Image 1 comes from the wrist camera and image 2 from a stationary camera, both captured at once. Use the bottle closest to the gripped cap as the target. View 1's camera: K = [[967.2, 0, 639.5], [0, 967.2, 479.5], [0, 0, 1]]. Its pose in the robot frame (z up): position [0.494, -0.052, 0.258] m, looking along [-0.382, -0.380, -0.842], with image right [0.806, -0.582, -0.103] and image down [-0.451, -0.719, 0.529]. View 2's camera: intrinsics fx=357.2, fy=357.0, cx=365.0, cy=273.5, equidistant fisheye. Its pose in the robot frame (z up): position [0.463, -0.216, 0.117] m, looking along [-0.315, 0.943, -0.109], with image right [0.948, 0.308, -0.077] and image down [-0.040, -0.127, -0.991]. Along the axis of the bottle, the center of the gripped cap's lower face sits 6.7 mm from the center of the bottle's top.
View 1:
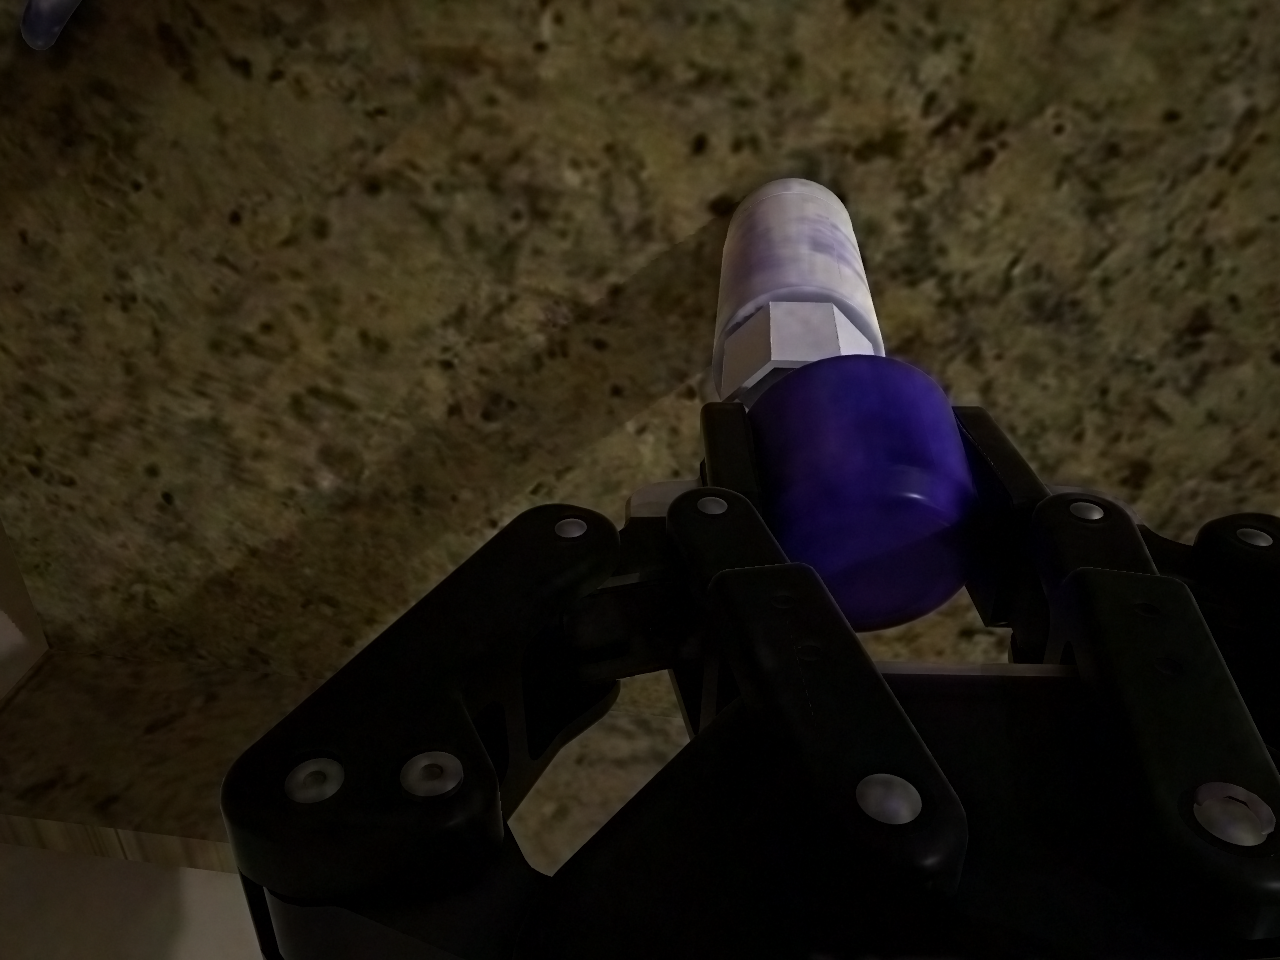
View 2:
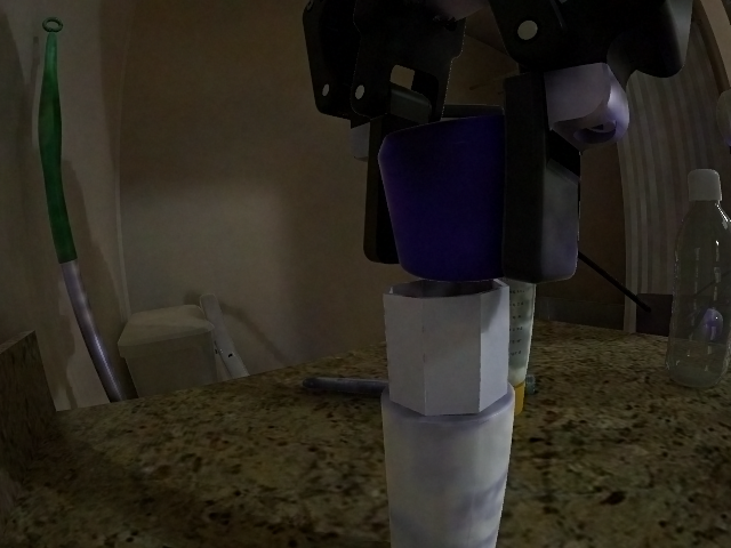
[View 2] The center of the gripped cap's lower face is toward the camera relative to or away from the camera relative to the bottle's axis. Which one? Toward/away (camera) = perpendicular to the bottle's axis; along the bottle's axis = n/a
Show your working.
View 2: leading end at (475,256), bottle at (444,285)
View 1: leading end at (843,433), bottle at (801,435)
Let g be the gap along the axis, d the offset away from view 2's camera, and s the offset to the right in view 2
s ≈ 7.8 mm
In view 2 it looks 6.5 mm out along the axis: 0.99 g + 0.16 d - 0.01 s = 6.5
In view 1 it looks 0.4 mm out along the axis: 0.49 g - 0.75 d - 0.44 s = 0.4
Solving: g = 6.8 mm, d = -0.7 mm
So: Toward

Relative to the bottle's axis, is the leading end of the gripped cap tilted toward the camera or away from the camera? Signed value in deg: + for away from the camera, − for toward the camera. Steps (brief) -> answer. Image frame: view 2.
If it were straight, the gripped cap would be seen about 85° from end-on
It's seen about 72° from end-on
Its tail end leans 85 - 72 = 13° toward the camera, so its leading end points away from the camera
So: 13

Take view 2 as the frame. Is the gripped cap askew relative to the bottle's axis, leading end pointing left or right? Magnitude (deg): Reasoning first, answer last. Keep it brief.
Leading end at (475,256)
30 mm back along its center line: (456,128)
If it were straight, that would be at (464,132)
The difference has a component of 8.9 px left
At about 4.29 px/mm, that's 8.9 / 4.29 = 2.1 mm
Its tail end leans asin(2.1 / 30) = 4° that way, so its leading end points right
So: Right, 4°
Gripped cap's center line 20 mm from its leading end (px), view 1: (860,519)
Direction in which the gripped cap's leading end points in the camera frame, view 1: [0.01, -0.71, 0.71]
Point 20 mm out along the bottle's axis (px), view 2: (439,203)
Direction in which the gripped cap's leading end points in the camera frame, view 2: [0.20, 0.93, 0.31]
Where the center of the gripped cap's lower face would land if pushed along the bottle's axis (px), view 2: (476,284)
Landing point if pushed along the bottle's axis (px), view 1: (840,415)

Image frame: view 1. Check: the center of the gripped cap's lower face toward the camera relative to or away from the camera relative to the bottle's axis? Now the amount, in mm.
Toward, 3.1 mm

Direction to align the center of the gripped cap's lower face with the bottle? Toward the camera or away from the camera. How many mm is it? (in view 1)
Away, 3.1 mm
